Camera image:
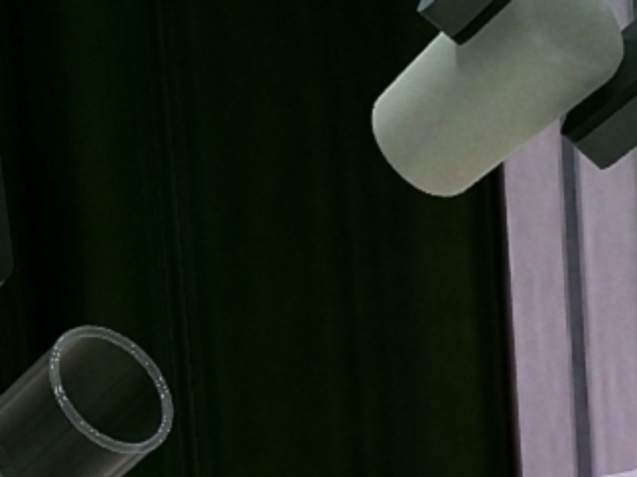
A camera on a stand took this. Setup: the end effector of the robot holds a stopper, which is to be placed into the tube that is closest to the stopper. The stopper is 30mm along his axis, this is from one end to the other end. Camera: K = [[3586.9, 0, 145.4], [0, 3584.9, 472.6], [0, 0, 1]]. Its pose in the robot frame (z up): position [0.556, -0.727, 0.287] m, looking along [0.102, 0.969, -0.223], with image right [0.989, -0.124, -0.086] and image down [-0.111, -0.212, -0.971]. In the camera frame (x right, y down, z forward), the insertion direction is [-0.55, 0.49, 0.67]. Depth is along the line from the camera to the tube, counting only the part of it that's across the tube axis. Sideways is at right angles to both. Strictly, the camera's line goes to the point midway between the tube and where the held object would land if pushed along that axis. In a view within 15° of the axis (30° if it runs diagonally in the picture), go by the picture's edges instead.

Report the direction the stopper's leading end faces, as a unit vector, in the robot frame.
[-0.55, 0.60, -0.58]
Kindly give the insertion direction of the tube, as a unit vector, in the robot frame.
[-0.53, 0.62, -0.58]
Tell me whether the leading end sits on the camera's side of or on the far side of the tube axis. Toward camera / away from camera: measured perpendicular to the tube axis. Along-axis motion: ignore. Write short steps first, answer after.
Leading end at (418, 147), tube at (113, 387)
Gap along the axis ≈ 61.2 mm
Pushed straight in, it lands at (154, 387)
Its miss has a component of 30.5 px away from the camera
Scale that way ≈ 4.74 px/mm
Offset = 30.5 / 4.74 = 6.4 mm
Answer: Far side
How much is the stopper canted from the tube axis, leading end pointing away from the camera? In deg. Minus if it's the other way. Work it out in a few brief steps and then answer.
Leading end at (418, 147)
30 mm back along its center line: (568, 12)
If it were straight, that would be at (565, 13)
The difference has a component of 3.1 px away from the camera
At about 4.41 px/mm, that's 3.1 / 4.41 = 0.7 mm
Its back end leans asin(0.7 / 30) = 1° that way, so its leading end points towards the camera
Answer: -1
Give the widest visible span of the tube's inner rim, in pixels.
126
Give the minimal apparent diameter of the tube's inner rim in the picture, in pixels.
84
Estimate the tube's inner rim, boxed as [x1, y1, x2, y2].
[60, 333, 166, 441]
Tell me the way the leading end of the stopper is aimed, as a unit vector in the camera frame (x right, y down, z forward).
[-0.57, 0.50, 0.66]
